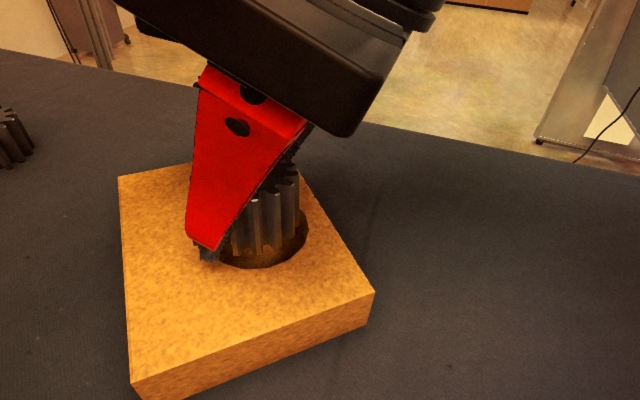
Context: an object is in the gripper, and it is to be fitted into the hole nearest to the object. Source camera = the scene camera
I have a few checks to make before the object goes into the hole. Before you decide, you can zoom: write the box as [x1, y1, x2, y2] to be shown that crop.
[140, 110, 360, 330]
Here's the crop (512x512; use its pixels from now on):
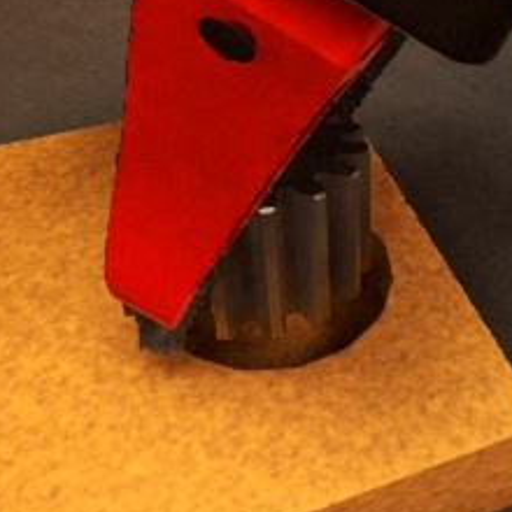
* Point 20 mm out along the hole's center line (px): [265, 194]
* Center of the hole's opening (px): [272, 273]
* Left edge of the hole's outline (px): [147, 287]

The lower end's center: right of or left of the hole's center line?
Left

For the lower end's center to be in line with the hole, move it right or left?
Right
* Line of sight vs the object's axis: 54°
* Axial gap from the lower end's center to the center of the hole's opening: 4.3 mm

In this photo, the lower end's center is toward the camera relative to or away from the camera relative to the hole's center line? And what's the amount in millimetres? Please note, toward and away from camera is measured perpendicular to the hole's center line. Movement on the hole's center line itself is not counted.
Toward, 1.7 mm
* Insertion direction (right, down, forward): [-0.06, 0.74, 0.67]

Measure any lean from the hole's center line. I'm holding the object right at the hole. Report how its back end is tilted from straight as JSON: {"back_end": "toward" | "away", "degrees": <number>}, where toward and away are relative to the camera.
{"back_end": "away", "degrees": 10}

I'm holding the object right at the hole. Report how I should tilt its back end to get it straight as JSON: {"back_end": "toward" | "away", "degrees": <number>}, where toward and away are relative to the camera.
{"back_end": "toward", "degrees": 10}
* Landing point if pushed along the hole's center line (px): [258, 281]
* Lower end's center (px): [256, 265]
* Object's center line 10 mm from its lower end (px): [252, 220]
